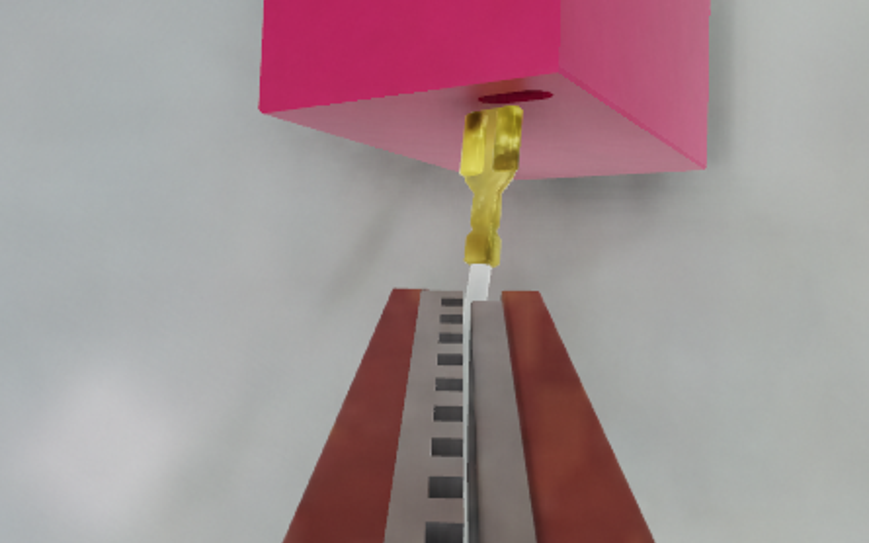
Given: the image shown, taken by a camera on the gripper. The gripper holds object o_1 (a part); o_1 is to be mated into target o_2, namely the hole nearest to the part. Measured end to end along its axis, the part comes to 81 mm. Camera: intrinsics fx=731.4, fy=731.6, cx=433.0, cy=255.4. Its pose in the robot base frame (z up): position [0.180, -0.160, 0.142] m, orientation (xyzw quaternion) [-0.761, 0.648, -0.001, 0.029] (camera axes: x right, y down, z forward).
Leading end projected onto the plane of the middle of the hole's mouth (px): (493, 104)
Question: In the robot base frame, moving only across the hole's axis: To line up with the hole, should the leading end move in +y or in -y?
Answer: -y
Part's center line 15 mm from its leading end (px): (488, 235)
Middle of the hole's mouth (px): (514, 97)
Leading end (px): (493, 108)
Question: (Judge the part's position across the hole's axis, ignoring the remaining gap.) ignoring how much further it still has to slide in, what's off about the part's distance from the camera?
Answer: it's too far
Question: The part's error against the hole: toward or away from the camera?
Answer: Away
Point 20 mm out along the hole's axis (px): (508, 281)
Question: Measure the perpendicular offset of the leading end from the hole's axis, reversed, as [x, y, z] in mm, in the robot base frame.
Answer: [0.3, -2.1, 3.4]
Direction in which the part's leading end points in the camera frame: [0.06, -0.97, 0.24]
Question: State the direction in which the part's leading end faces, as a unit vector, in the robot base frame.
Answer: [0.98, 0.11, -0.19]
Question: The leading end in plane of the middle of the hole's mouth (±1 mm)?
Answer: Yes
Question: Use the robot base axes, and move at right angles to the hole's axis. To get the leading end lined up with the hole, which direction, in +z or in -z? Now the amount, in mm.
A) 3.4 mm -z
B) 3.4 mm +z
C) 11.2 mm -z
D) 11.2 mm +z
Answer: B
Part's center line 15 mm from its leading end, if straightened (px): (489, 239)
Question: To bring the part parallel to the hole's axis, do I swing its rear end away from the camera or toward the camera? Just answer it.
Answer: Away
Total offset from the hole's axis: 4.0 mm
